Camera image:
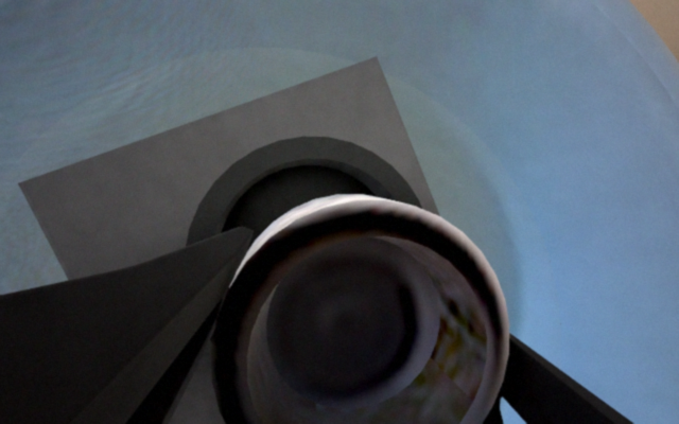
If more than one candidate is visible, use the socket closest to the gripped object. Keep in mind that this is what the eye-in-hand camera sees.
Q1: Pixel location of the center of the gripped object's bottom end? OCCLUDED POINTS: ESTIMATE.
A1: [350, 310]
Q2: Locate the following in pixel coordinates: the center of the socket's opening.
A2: [318, 260]
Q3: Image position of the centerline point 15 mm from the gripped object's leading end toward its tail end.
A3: [364, 339]
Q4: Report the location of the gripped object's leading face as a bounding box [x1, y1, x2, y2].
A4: [228, 193, 459, 422]
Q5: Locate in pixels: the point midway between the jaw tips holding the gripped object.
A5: [359, 294]
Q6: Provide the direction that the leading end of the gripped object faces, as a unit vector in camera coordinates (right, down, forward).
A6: [-0.15, -0.06, 0.99]
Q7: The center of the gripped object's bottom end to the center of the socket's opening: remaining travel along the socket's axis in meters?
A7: Hard to tell from nearly end-on: about 0.0060 to 0.0170 m. A side view would help.
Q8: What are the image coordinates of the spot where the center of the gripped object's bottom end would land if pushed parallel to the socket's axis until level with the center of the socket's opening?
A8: [338, 295]
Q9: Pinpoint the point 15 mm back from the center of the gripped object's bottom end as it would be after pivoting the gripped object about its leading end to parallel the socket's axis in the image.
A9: [369, 335]
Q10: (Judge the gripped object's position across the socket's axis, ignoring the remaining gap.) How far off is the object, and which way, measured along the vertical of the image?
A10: 9.9 mm toward the bottom
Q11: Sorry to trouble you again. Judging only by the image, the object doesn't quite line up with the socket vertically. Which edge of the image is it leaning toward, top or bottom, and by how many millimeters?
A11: Bottom, 9.9 mm
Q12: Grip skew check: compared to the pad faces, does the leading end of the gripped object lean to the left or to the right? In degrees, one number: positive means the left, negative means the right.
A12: 0
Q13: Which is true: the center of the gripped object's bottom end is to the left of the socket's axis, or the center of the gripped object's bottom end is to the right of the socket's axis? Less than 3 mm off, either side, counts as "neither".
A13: Right
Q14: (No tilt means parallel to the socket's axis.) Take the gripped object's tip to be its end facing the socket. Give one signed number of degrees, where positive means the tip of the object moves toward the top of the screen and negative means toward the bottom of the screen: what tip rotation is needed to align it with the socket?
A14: -3
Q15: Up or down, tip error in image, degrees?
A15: Up 3°
